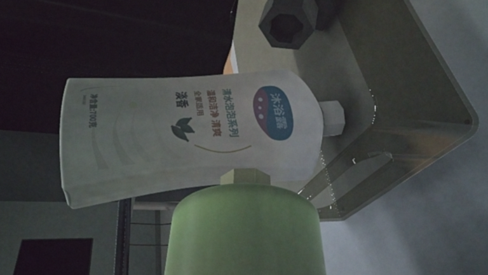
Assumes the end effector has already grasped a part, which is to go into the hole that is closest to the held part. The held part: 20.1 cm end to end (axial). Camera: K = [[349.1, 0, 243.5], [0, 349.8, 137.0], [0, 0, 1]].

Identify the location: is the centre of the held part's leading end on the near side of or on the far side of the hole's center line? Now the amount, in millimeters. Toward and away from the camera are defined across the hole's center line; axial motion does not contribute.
Near side, 7.5 mm

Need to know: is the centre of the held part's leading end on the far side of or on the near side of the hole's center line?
Near side

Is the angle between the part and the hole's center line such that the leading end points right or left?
Left

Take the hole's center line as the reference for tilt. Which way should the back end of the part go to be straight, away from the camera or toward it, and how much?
Away from the camera, 1.9 degrees.

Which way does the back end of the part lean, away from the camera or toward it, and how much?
Toward the camera, 1.9 degrees.

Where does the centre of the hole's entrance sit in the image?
[285, 28]

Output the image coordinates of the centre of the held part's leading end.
[245, 181]

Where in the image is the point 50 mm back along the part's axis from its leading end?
[245, 268]

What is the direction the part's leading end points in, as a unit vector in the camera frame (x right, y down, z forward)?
[0.01, -0.79, 0.61]

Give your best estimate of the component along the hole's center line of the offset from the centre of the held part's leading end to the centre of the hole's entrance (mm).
160.9 mm

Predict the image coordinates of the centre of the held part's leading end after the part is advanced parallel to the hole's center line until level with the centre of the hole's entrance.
[285, 21]

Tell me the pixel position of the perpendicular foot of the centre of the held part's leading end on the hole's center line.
[246, 187]

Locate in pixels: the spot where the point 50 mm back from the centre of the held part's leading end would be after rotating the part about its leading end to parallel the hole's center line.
[224, 266]
